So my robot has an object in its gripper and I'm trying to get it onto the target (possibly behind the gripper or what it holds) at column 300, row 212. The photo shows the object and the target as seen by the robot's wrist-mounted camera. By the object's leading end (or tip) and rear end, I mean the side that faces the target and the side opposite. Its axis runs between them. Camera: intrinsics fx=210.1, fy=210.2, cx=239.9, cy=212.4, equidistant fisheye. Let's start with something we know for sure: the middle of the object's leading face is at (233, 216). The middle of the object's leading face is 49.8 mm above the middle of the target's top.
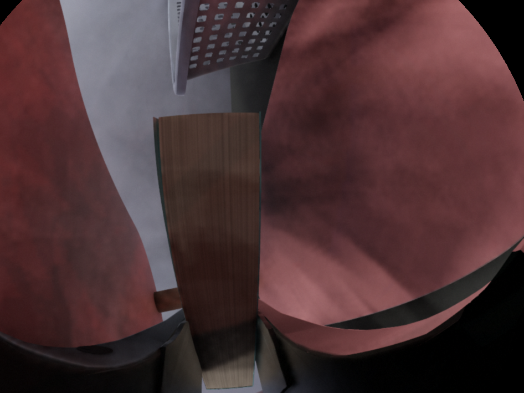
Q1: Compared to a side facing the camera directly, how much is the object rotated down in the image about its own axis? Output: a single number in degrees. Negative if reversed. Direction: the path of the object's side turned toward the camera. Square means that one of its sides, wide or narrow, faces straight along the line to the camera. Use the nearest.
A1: 19

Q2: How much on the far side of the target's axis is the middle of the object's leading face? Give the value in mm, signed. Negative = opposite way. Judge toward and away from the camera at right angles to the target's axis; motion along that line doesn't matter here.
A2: 15

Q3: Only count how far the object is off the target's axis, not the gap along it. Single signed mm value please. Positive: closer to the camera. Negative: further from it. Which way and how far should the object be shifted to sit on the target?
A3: 15

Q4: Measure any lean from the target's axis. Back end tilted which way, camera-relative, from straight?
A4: Away from the camera.

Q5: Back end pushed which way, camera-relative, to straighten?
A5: Toward the camera.

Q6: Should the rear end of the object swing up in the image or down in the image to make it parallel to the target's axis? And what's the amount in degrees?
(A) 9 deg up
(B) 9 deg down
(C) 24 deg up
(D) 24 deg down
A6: B

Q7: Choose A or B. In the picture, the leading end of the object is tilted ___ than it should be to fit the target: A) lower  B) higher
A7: A

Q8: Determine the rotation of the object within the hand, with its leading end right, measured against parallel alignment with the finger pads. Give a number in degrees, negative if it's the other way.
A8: 90

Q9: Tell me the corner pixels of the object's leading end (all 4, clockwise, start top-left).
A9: (226, 139), (260, 111), (253, 386), (229, 236)

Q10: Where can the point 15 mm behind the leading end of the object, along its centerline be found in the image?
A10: (214, 217)

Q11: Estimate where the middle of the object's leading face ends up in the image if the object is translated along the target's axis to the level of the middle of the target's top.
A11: (288, 205)

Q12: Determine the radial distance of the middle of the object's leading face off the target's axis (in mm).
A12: 17
